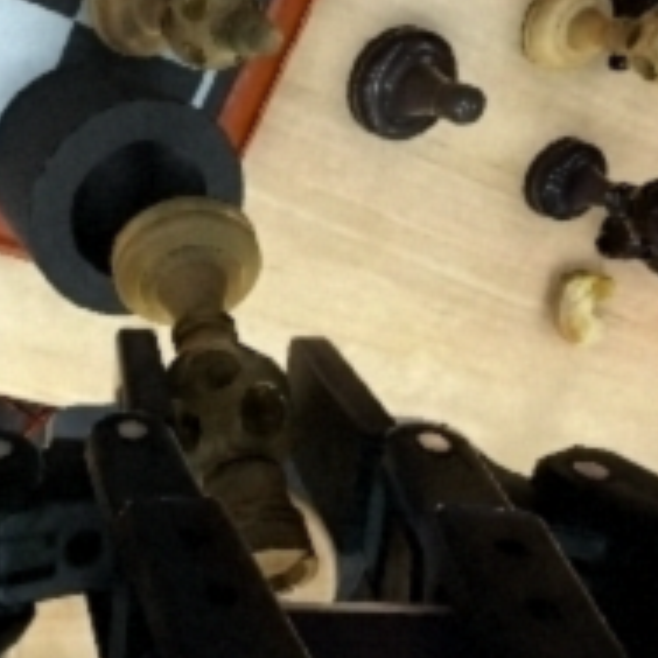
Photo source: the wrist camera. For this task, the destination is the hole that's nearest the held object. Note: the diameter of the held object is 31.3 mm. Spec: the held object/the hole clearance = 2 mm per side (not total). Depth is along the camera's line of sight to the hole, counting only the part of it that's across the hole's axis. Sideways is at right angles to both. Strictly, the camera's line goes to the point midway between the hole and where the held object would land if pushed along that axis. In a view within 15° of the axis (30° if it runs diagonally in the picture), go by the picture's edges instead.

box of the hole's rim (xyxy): [70, 140, 206, 279]
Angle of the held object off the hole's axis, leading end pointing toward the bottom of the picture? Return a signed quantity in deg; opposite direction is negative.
-22
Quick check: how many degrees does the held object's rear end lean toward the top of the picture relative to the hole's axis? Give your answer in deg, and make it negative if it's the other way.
-22
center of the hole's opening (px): [140, 212]
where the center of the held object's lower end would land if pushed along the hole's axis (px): [138, 210]
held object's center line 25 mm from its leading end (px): [205, 334]
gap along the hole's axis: 2.49 cm
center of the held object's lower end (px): [182, 248]
